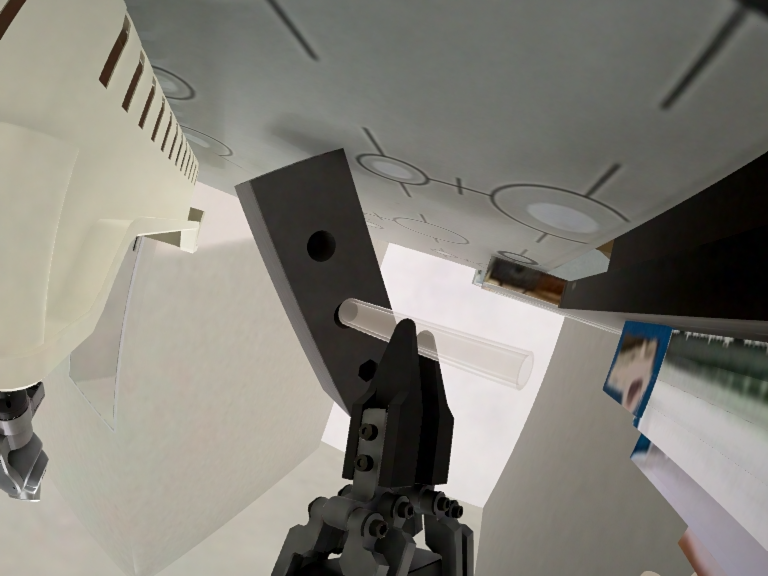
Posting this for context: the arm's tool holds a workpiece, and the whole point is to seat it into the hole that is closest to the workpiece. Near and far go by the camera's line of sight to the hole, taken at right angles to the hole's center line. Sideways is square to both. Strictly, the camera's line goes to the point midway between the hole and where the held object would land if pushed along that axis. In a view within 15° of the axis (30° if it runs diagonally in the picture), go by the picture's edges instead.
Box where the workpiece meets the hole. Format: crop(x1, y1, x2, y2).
crop(320, 260, 420, 360)
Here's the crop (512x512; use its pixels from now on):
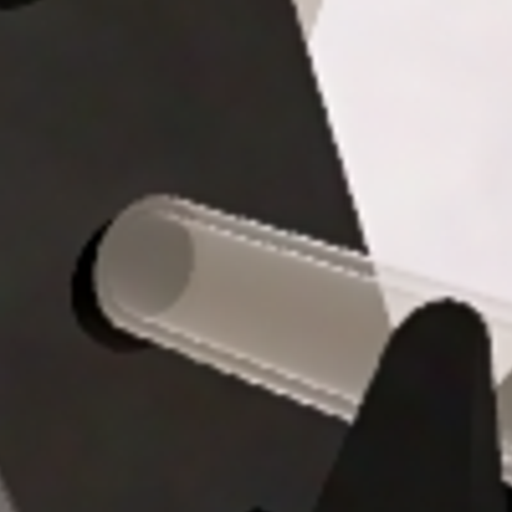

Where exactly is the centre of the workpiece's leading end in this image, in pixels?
[151, 265]

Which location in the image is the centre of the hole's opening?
[137, 281]

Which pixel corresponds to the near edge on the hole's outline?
[81, 249]

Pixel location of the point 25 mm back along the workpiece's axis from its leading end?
[337, 330]

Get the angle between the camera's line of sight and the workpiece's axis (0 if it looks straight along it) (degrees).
40 degrees

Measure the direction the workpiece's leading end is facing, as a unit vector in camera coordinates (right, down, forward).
[-0.68, -0.16, 0.72]

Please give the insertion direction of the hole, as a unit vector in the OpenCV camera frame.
[-0.57, -0.22, 0.79]

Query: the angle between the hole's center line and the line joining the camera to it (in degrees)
34 degrees

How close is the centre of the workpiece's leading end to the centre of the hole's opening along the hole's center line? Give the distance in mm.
2.0 mm

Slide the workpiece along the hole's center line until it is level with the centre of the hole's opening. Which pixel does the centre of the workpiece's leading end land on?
[141, 259]

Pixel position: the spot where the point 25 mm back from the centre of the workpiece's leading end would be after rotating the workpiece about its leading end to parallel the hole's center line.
[304, 350]

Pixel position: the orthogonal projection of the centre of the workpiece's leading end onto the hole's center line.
[147, 287]

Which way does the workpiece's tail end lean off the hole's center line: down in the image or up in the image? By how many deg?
Up, 6 degrees

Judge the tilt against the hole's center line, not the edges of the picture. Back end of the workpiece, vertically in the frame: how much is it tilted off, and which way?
6°, up

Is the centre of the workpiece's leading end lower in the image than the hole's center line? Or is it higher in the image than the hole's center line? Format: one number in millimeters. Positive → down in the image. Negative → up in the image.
-2.0

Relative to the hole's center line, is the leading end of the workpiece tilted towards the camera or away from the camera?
Towards
